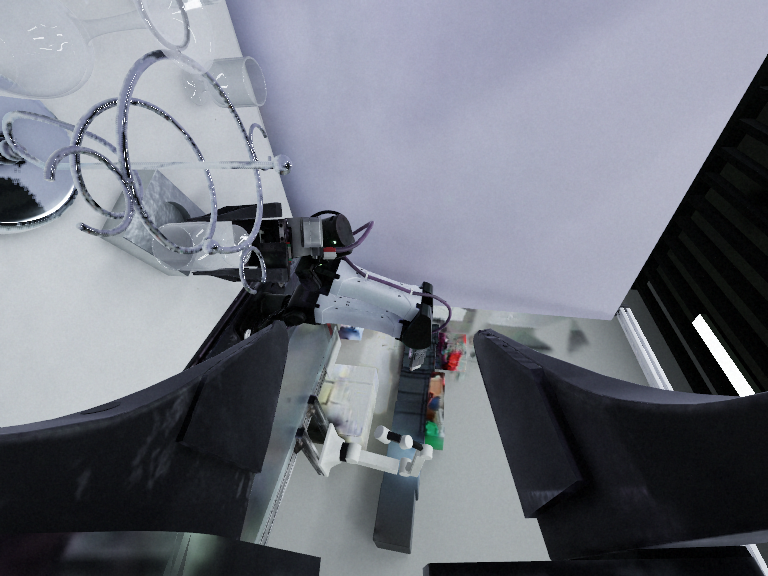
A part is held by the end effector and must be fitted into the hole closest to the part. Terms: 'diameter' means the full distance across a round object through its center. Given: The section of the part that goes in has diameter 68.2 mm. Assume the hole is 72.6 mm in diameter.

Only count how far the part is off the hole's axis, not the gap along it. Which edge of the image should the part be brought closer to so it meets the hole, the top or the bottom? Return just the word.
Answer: top
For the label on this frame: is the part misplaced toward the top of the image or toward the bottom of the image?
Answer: Bottom
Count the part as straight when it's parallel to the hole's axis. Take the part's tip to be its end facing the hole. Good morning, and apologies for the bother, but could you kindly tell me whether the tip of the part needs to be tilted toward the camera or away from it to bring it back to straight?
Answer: Toward
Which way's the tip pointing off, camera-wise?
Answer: Away from the camera.
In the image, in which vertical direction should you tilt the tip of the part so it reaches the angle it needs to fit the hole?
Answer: Up
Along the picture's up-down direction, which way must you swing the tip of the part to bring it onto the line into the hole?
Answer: Upward
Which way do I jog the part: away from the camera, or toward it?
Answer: away
